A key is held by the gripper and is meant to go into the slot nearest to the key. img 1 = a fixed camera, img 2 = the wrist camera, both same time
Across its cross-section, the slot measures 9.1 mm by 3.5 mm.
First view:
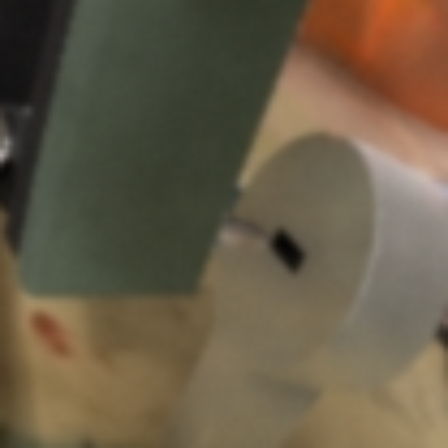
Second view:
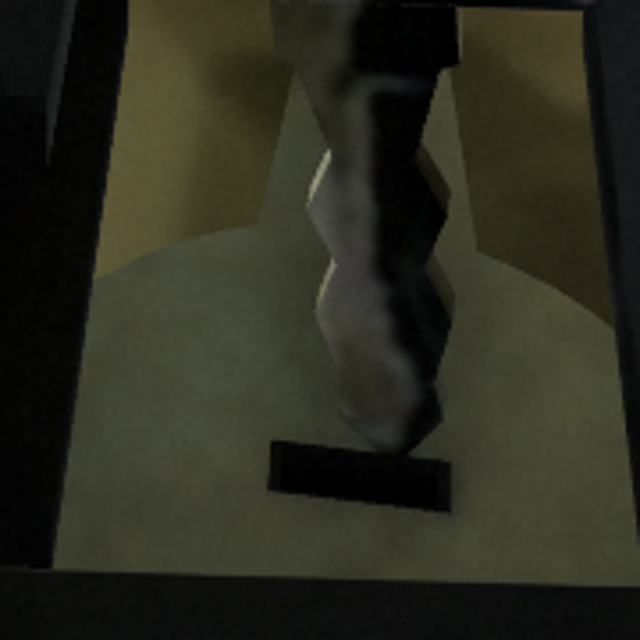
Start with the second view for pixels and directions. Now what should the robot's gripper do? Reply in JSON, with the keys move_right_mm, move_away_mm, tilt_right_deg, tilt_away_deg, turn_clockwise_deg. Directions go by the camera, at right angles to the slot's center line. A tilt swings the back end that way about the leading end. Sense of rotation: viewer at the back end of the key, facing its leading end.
{"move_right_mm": -1.5, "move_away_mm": -0.3, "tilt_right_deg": 11, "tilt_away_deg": 3, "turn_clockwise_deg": -5}
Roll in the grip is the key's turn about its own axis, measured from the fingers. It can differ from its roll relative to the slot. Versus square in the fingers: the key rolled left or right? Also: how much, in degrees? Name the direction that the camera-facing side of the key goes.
6° left
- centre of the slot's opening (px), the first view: (286, 250)
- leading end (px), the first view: (268, 241)
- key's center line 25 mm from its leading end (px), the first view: (153, 206)
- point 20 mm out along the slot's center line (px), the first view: (187, 215)
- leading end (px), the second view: (394, 440)
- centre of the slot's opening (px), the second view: (359, 476)
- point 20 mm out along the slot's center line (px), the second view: (411, 222)
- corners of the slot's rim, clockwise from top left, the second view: (282, 444), (438, 463), (438, 508), (279, 489)
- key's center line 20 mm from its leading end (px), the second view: (377, 187)
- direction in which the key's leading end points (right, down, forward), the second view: [0.07, 0.78, 0.62]
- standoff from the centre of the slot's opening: 3.1 mm
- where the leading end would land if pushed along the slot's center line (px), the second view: (386, 478)
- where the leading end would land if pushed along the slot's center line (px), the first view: (282, 246)
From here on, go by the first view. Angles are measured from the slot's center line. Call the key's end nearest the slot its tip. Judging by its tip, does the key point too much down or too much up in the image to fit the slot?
up
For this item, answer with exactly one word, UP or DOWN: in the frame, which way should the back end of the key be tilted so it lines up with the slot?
UP
